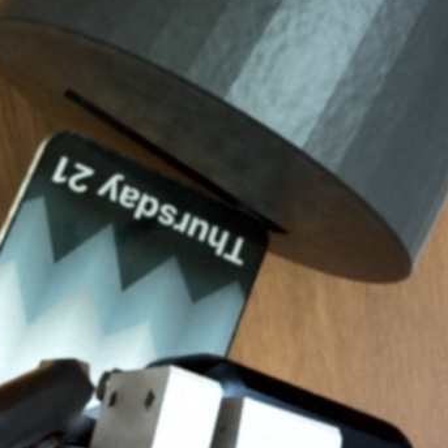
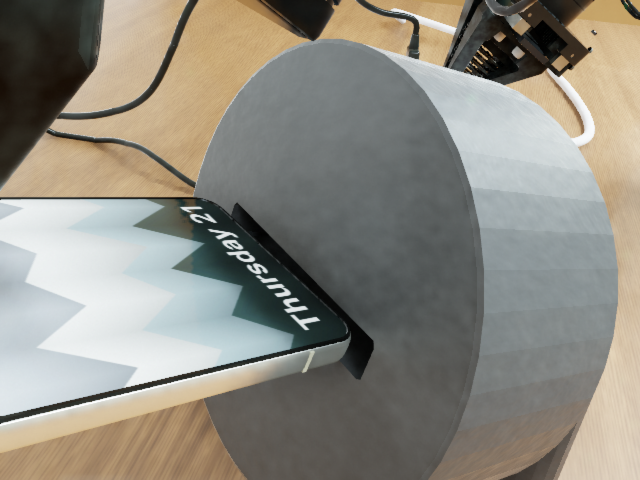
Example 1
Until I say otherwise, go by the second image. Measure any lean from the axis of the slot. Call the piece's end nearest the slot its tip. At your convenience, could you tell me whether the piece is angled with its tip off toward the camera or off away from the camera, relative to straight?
Away
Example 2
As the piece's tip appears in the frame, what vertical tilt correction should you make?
Tip tilted down
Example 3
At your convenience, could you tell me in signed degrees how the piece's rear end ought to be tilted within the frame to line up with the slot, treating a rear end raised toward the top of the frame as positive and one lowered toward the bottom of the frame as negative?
+4°
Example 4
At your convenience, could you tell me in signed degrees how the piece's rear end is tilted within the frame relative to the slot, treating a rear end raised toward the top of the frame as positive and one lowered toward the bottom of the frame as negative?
-4°
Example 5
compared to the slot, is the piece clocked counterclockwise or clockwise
clockwise
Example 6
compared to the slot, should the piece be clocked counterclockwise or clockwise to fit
counterclockwise
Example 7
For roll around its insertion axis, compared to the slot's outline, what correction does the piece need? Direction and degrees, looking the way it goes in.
Counterclockwise 2°
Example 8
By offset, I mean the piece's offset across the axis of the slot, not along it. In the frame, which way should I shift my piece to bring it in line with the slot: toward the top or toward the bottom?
bottom
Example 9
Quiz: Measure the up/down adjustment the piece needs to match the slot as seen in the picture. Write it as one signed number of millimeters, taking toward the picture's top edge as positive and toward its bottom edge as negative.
-3.1 mm
